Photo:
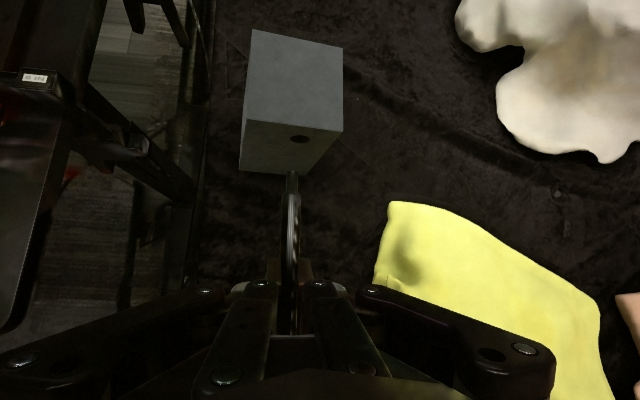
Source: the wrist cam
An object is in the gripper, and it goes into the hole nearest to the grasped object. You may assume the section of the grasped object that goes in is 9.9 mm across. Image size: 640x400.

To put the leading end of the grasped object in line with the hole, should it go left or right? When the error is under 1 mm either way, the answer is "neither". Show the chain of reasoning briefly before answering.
Leading end at [292, 172], hole at [300, 139]
Gap along the axis ≈ 19.4 mm
Pushed straight in, it lands at [293, 137]
Its miss has a component of 6.5 px left
Scale that way ≈ 1.85 px/mm
Offset = 6.5 / 1.85 = 3.5 mm
=> right
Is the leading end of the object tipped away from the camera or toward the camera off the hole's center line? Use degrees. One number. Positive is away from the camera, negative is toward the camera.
-4
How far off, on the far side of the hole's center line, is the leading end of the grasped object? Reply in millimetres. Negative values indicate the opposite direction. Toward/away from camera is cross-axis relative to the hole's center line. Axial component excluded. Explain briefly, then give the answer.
Leading end at [292, 172], hole at [300, 139]
Gap along the axis ≈ 19.4 mm
Pushed straight in, it lands at [293, 137]
Its miss has a component of 1.4 px toward the camera
Scale that way ≈ 0.75 px/mm
Offset = 1.4 / 0.75 = 1.9 mm
=> -1.9
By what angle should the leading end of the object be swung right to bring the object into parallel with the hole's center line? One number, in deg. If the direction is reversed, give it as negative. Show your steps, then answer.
Leading end at [292, 172]
50 mm back along its center line: [288, 269]
If it were straight, that would be at [289, 269]
The difference has a component of 0.7 px left
At about 2.03 px/mm, that's 0.7 / 2.03 = 0.3 mm
Its back end leans asin(0.3 / 50) = 0° that way
=> 0
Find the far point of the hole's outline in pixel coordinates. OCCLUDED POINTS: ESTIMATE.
[299, 143]
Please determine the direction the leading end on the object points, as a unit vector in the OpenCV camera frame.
[0.02, -0.99, 0.15]
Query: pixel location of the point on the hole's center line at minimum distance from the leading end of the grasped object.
[299, 173]
